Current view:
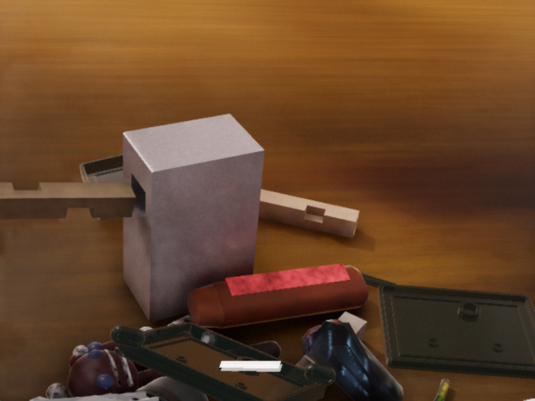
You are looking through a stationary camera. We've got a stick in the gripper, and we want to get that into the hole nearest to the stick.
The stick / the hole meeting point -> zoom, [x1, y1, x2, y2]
[30, 110, 190, 270]
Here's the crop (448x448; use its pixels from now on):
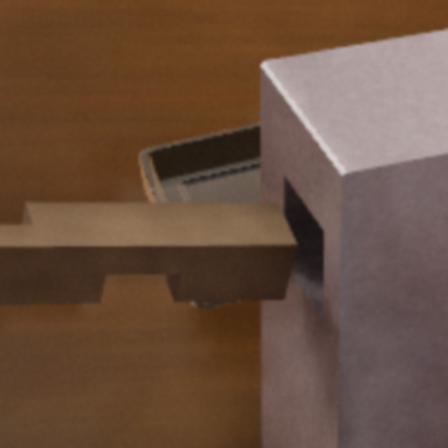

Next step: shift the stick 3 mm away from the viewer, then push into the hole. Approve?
No. That move goes the wrong way. Tilt the stick's rear end 11° toward the bottom of the picture and 2° away from the viewer, pivoting on its leading end. Roll it 4° anticlockwise, as seen from its rear end. Shift the stick 3 mm toward the viewer. Then guide it straight in.
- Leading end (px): (281, 251)
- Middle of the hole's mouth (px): (303, 247)
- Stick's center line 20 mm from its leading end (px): (128, 252)
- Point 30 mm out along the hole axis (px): (73, 294)
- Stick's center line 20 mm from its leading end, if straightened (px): (130, 282)
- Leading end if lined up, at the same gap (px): (288, 250)
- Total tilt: 11°
